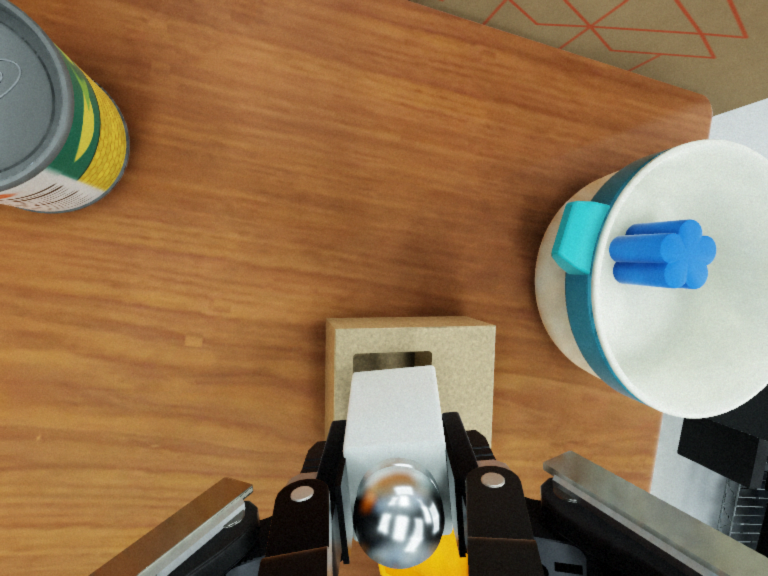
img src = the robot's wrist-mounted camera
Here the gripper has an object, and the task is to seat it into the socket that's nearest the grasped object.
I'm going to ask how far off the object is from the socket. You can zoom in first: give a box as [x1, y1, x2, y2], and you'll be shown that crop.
[280, 196, 660, 576]
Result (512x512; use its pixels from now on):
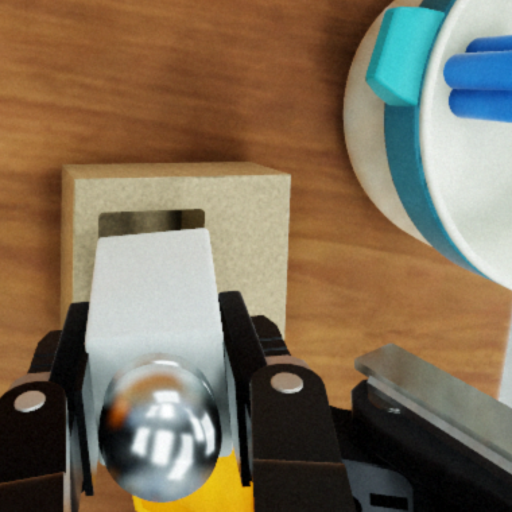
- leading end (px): [157, 285]
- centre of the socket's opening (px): [151, 264]
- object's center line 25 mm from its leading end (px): [158, 321]
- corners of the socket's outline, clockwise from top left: [98, 212], [205, 208], [202, 313], [96, 322]
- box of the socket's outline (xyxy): [96, 208, 205, 322]
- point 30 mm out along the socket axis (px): [179, 297]
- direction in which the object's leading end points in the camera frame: [0.03, -0.11, 0.99]
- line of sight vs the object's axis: 22°
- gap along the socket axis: 1.24 cm
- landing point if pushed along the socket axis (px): [147, 272]
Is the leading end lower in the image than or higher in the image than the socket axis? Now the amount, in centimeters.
0.26 cm lower
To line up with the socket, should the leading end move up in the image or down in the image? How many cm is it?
0.26 cm up
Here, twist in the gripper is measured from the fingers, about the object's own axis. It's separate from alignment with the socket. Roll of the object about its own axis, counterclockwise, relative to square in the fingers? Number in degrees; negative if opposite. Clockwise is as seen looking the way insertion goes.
1
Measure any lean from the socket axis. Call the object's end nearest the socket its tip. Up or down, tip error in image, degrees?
Up 2°
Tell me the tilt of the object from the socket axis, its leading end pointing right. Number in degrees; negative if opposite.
16
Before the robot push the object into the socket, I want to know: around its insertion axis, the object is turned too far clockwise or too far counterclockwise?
Too far counterclockwise
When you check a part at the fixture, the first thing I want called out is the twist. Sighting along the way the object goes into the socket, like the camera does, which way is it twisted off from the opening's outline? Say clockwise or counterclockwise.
counterclockwise
